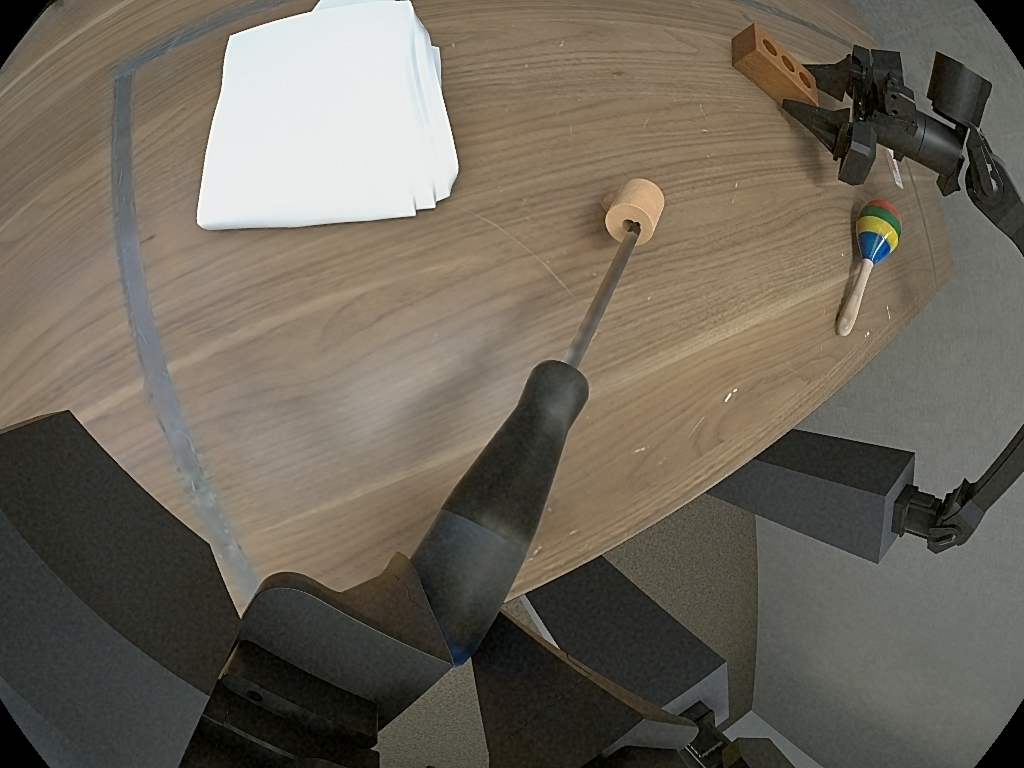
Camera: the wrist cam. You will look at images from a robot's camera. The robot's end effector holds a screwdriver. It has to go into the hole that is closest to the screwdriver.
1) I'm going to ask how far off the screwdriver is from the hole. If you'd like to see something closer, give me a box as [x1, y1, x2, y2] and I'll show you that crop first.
[580, 180, 680, 280]
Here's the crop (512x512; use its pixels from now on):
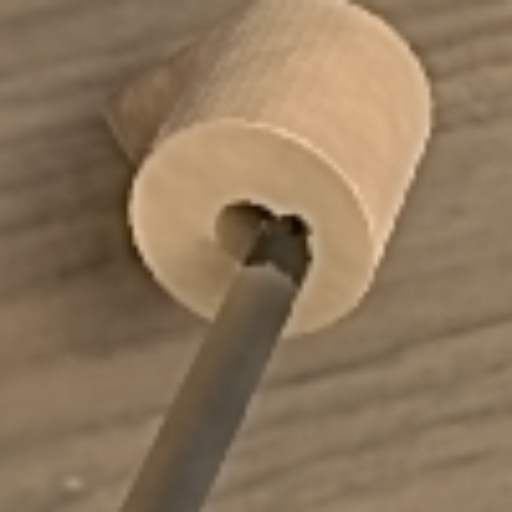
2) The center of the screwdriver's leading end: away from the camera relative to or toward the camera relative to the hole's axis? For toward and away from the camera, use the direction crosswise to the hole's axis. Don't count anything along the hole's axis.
toward
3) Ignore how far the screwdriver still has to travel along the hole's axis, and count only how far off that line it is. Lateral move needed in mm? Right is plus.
-4 mm
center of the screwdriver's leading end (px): (296, 222)
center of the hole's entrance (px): (250, 233)
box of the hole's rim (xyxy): [213, 201, 286, 264]
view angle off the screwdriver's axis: 35.1°
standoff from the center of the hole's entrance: 1 mm
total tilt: 0.2°
